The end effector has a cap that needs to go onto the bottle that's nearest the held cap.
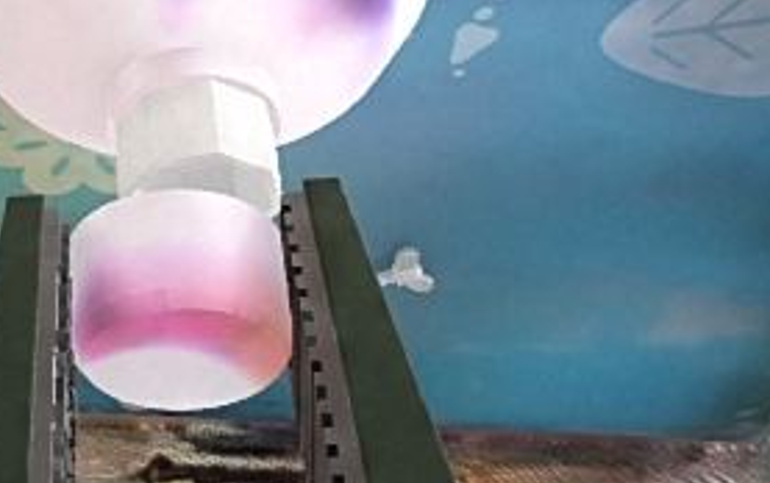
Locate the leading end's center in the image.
[175, 250]
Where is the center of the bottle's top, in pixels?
[201, 202]
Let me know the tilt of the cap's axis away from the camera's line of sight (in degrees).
56
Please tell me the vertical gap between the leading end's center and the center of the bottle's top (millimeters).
10.6
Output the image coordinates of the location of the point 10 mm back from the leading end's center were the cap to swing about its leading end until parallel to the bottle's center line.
[180, 319]
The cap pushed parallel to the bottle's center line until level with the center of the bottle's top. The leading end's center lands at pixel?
[171, 183]
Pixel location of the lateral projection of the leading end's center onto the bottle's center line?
[206, 269]
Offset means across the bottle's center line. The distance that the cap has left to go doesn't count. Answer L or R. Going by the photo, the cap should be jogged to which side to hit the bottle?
R
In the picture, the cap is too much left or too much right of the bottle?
Too much left
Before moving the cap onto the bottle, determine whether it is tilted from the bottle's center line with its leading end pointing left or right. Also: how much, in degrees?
0°
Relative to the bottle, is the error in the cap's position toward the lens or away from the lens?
Toward the lens
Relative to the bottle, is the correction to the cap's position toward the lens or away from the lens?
Away from the lens
